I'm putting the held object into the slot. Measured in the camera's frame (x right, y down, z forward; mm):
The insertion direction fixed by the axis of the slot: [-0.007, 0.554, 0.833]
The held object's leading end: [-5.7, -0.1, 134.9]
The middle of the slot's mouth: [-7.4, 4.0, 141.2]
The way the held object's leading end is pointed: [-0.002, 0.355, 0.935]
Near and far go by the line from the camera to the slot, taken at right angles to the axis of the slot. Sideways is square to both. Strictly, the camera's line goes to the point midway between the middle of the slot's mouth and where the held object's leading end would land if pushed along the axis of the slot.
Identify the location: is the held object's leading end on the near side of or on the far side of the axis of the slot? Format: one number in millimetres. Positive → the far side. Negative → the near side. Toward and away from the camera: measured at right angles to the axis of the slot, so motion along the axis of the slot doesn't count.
-0.2
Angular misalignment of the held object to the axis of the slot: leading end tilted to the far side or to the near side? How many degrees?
13° to the far side
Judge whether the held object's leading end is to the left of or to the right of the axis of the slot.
right
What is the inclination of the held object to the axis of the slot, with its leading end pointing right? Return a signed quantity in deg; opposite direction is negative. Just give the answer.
+1
